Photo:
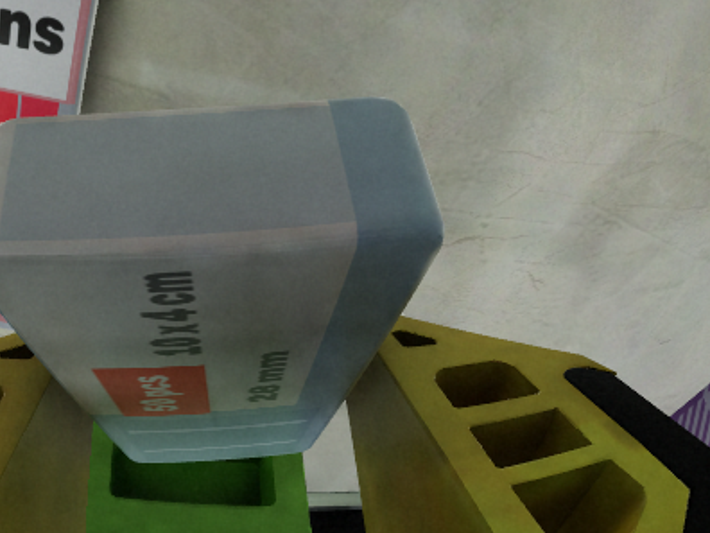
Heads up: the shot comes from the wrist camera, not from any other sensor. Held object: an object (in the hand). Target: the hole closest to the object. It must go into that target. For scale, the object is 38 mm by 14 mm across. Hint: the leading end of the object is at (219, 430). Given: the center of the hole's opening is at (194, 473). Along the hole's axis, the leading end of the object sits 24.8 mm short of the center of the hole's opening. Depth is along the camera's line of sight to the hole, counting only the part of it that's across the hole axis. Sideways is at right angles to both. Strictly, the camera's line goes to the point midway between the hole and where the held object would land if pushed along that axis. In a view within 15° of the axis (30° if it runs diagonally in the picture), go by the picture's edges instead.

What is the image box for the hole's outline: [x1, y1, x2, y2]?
[109, 435, 276, 506]
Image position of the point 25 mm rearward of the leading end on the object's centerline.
(217, 404)
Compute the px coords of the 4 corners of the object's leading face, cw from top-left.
(134, 403), (299, 393), (306, 452), (136, 464)
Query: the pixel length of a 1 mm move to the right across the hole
4.0
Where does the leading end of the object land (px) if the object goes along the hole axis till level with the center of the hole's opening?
(195, 468)
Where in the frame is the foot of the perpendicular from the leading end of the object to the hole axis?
(218, 435)
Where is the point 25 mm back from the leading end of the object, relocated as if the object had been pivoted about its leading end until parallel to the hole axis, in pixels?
(251, 377)
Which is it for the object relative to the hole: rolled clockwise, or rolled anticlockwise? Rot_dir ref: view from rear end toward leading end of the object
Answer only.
Anticlockwise
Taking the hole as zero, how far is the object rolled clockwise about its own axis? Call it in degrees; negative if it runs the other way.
-3.6
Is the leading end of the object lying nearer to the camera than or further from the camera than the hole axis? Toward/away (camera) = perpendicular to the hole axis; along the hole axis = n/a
Further
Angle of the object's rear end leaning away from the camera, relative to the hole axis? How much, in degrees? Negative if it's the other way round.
-18.8
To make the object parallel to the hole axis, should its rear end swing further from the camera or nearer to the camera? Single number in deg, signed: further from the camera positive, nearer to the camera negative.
18.8
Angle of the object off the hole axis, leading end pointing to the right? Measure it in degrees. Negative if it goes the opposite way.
6.3
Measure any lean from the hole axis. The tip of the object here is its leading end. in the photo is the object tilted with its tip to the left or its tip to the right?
right
